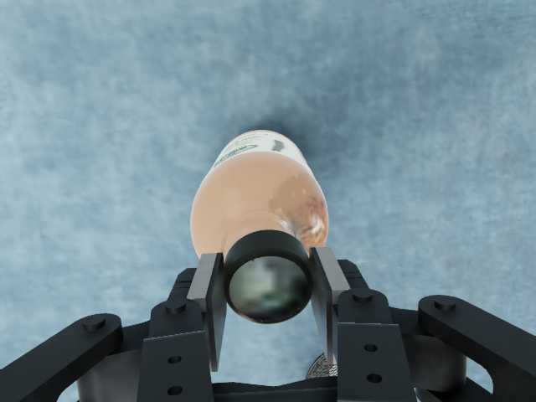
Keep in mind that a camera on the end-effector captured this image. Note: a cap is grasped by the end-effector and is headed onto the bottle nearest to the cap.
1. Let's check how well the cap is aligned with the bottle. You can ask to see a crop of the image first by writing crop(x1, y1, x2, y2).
crop(160, 180, 340, 360)
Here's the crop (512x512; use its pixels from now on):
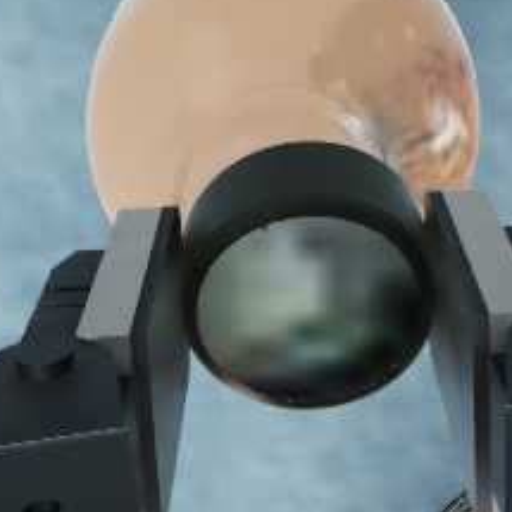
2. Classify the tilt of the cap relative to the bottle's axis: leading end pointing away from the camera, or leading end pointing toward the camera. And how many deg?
12° toward
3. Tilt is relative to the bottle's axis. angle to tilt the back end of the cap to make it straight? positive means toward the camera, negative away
+12°
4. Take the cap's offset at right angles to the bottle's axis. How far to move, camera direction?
0.7 mm away from the camera.
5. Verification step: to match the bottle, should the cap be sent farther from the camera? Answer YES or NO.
YES
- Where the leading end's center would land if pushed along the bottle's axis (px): [304, 220]
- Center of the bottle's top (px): [280, 225]
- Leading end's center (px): [305, 242]
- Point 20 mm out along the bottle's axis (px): [278, 286]
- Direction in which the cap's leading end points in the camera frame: [-0.01, -0.42, 0.91]
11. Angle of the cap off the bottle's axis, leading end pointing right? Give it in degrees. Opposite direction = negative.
0
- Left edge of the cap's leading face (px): [182, 242]
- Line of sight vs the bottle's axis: 20°
